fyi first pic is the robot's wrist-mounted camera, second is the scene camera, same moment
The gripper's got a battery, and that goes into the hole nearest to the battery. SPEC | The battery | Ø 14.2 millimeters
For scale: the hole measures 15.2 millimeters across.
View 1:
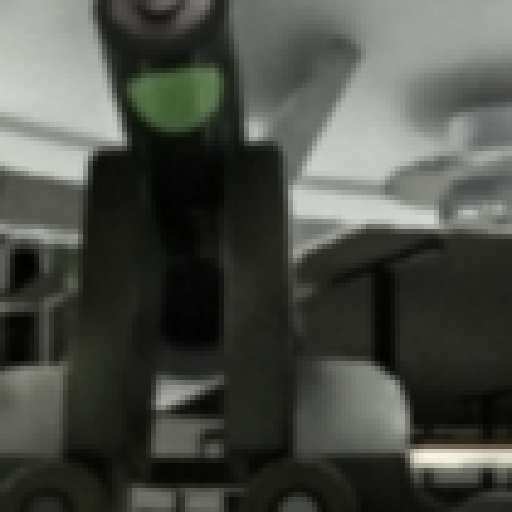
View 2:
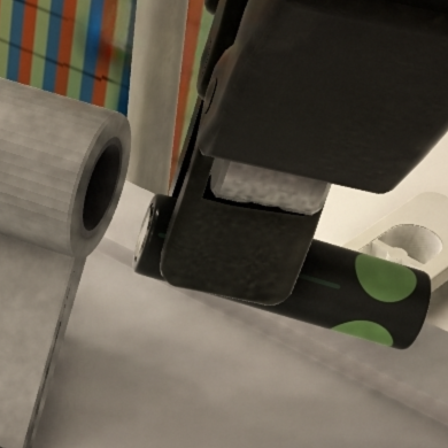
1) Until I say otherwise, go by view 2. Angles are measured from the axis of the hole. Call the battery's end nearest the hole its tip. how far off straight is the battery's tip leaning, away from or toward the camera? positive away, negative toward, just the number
-21.8°
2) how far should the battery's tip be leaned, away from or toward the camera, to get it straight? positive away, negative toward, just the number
+21.8°
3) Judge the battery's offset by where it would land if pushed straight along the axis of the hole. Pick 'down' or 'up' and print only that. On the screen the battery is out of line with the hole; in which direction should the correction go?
up
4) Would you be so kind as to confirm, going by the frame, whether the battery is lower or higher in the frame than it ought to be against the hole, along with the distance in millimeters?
Lower, 5.1 mm
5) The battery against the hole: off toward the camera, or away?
away
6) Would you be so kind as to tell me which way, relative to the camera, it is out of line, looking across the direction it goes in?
Away from the camera
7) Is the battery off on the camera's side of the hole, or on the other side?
the other side
